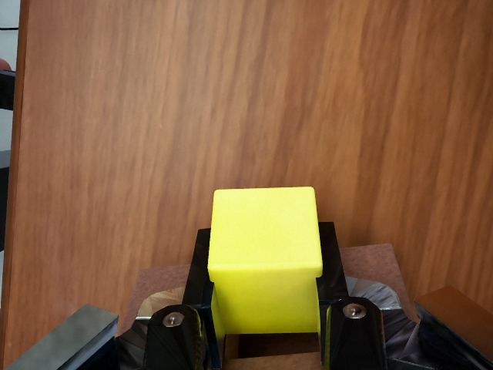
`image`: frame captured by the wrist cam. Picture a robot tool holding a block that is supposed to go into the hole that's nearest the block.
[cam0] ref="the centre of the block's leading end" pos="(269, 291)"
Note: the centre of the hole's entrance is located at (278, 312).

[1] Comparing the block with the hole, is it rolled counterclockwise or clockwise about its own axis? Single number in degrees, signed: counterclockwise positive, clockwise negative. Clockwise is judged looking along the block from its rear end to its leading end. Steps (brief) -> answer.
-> Across its leading end, its midline runs from (222, 292) to (317, 291)
Matched to the hole, that would run from (222, 292) to (317, 291)
So it's rolled about 0°
Answer: 0

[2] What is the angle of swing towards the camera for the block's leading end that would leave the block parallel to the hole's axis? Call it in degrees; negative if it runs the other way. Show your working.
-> Leading end at (269, 291)
20 mm back along its center line: (267, 246)
If it were straight, that would be at (259, 238)
The difference has a component of 7.9 px closer to the camera
At about 2.15 px/mm, that's 7.9 / 2.15 = 3.7 mm
Its rear end leans asin(3.7 / 20) = 11° that way, so its leading end points farther from the camera
Answer: +11

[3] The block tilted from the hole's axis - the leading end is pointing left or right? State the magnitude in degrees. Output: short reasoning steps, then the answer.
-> Leading end at (269, 291)
20 mm back along its center line: (267, 246)
If it were straight, that would be at (259, 238)
The difference has a component of 6.2 px right
At about 3.58 px/mm, that's 6.2 / 3.58 = 1.7 mm
Its rear end leans asin(1.7 / 20) = 5° that way, so its leading end points left
Answer: 5° left

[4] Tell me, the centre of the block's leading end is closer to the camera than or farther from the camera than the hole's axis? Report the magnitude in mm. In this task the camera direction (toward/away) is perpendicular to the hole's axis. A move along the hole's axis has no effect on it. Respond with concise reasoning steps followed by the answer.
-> Leading end at (269, 291), hole at (278, 312)
Gap along the axis ≈ 5.0 mm
Pushed straight in, it lands at (272, 304)
Its miss has a component of 9.1 px farther from the camera
Scale that way ≈ 2.35 px/mm
Offset = 9.1 / 2.35 = 3.9 mm
Answer: 3.9 mm farther

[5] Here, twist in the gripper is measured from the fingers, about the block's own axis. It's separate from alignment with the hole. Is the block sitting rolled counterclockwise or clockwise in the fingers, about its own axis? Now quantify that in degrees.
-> 0°

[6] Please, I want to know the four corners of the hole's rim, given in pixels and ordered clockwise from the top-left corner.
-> (231, 280), (327, 271), (337, 350), (222, 359)

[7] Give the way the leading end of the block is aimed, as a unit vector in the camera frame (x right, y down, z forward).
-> [0.06, 0.76, 0.65]
